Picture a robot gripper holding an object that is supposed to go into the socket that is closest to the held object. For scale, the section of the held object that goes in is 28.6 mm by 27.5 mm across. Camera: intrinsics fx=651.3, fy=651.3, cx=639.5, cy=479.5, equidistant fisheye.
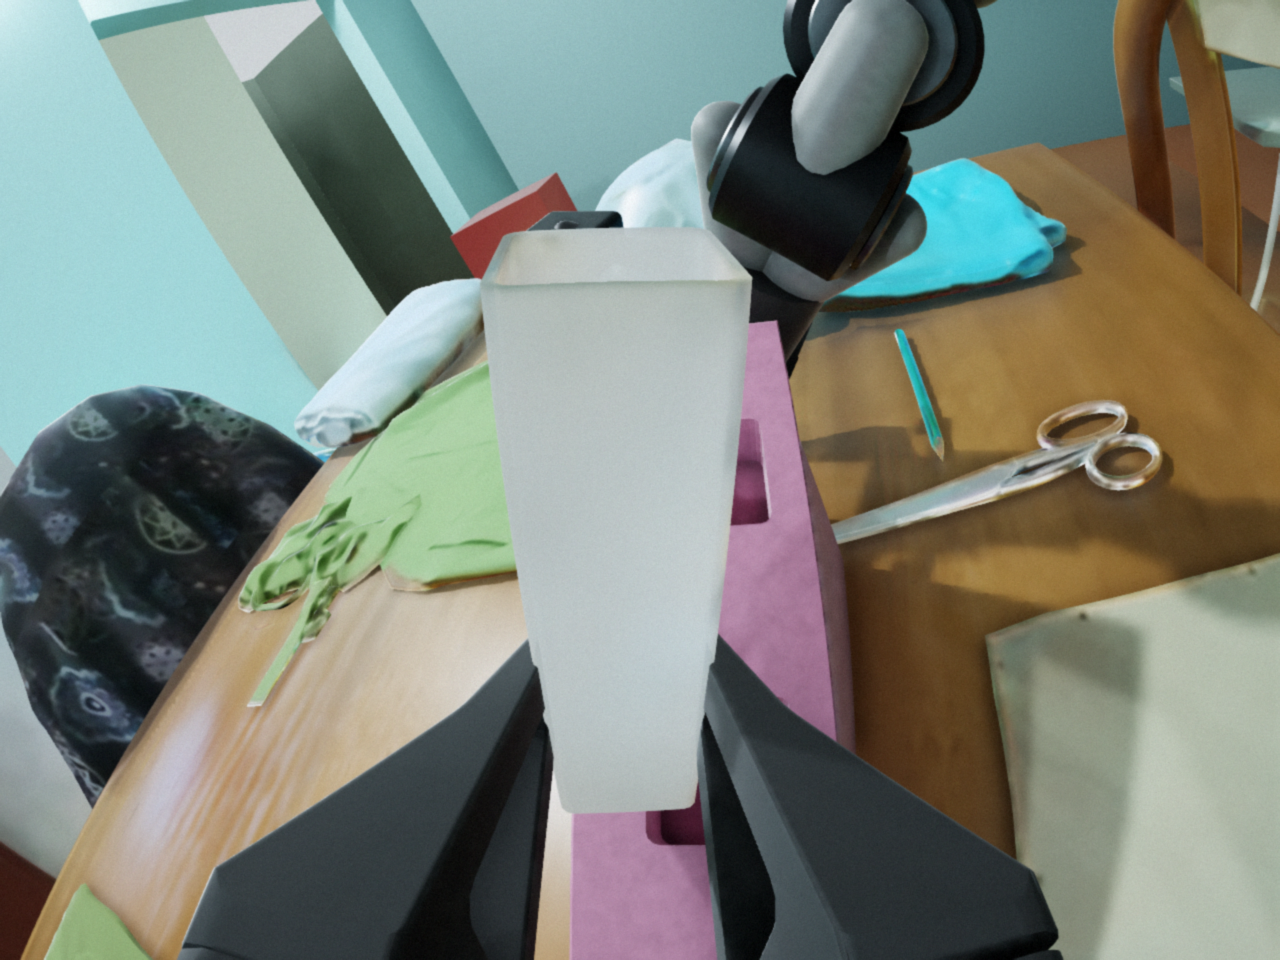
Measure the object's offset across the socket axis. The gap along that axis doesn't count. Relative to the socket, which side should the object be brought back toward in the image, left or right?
Right
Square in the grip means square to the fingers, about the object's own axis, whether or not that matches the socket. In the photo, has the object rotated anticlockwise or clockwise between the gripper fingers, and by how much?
It has rotated 4° anticlockwise between the fingers.
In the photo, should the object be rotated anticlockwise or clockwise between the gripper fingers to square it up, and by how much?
It should be rotated 4° clockwise between the fingers.
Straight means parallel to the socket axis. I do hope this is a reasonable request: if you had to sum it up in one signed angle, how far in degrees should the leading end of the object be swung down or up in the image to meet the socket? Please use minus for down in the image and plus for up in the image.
+24°
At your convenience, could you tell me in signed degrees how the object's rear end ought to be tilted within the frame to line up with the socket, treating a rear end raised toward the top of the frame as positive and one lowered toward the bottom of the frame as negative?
-24°
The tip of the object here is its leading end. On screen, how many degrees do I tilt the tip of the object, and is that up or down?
24°, up
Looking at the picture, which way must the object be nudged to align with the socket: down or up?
Down
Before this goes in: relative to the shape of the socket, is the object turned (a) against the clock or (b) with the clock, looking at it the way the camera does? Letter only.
a
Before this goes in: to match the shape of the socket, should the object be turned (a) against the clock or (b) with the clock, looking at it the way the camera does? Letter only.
b
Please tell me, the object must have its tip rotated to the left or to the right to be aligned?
To the right.
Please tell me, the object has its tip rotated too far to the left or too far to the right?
Too far to the left.
